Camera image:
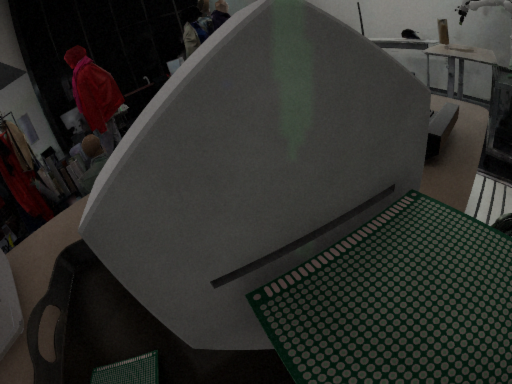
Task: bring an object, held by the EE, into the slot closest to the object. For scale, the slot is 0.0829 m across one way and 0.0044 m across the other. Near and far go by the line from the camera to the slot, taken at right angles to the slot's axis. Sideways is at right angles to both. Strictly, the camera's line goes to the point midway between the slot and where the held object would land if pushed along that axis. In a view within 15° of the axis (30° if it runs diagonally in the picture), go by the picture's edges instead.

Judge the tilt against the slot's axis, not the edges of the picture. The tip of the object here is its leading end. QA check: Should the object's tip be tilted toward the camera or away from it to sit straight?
The tip should be tilted 6° toward the camera.
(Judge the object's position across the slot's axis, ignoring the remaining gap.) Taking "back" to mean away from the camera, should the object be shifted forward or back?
forward
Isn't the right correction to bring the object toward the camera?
Yes
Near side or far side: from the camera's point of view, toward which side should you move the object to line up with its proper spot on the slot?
Near side
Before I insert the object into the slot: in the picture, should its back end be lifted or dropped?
Dropped
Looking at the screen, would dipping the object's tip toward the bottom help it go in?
No
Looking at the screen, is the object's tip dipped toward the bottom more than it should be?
Yes
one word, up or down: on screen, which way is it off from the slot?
up
